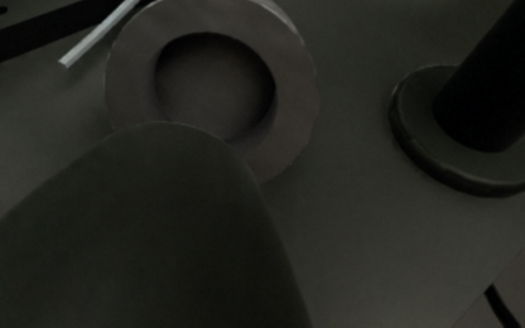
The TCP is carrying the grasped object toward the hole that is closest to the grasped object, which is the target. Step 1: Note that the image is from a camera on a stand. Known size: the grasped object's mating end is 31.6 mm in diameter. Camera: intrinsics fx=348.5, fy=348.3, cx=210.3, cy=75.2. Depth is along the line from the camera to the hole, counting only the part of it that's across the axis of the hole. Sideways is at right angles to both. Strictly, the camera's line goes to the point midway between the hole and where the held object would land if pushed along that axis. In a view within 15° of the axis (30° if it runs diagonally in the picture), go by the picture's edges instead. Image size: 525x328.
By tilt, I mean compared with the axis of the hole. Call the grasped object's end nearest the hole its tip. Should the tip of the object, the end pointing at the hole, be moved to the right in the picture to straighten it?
Yes

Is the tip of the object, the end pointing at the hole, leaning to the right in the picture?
No

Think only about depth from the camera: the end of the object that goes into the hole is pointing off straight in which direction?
Toward the camera

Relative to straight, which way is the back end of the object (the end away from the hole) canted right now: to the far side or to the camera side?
Far side
